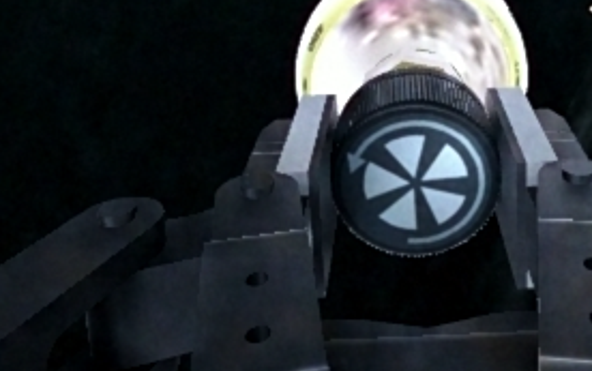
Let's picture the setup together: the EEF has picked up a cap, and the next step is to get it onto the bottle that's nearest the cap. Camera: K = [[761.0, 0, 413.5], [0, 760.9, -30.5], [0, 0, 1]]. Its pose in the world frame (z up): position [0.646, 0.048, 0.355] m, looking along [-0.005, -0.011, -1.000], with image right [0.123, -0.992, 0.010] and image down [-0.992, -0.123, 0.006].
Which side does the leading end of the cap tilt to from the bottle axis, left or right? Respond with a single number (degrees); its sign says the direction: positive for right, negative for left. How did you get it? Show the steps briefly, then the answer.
Leading end at (413, 140)
10 mm back along its center line: (415, 165)
If it were straight, that would be at (414, 153)
The difference has a component of 0.7 px right
At about 5.36 px/mm, that's 0.7 / 5.36 = 0.1 mm
Its back end leans asin(0.1 / 10) = 1° that way, so its leading end points left
So: -1
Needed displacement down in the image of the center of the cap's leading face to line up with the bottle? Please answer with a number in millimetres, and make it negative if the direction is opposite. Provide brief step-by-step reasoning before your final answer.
Leading end at (413, 140), bottle at (414, 113)
Gap along the axis ≈ 11.7 mm
Pushed straight on, it lands at (413, 128)
Its miss has a component of 15.1 px down in the image
Scale that way ≈ 4.65 px/mm
Offset = 15.1 / 4.65 = 3.2 mm
So: -3.2
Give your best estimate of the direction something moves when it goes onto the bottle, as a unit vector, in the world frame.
[0.00, 0.00, -1.00]
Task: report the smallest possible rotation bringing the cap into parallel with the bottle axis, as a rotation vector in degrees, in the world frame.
[-3, 14, 0]
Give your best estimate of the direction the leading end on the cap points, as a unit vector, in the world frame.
[0.24, 0.04, -0.97]
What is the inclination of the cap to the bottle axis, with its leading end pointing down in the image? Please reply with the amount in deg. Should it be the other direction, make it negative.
-14
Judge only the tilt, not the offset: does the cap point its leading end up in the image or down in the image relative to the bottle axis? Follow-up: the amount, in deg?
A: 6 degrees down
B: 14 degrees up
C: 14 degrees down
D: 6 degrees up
B
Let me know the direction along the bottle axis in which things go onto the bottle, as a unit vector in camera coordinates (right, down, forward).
[-0.01, -0.01, 1.00]
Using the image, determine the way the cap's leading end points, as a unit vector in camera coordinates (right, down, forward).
[-0.02, -0.25, 0.97]
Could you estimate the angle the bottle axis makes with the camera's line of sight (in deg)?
11 degrees
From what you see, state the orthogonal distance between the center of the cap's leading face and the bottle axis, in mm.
3.3 mm
